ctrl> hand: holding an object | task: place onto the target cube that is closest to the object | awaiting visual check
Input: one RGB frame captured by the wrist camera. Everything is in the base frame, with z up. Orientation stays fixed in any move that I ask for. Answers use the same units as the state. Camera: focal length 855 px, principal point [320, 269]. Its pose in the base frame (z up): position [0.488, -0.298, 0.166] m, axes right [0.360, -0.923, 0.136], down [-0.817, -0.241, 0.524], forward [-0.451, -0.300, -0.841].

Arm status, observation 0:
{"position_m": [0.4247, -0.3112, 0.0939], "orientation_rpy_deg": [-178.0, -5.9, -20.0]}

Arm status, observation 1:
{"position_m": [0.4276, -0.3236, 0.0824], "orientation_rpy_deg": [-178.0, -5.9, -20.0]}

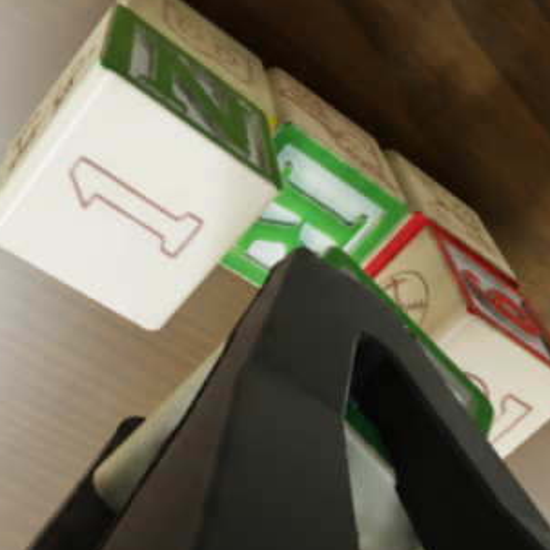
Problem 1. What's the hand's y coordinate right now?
-0.3236 m
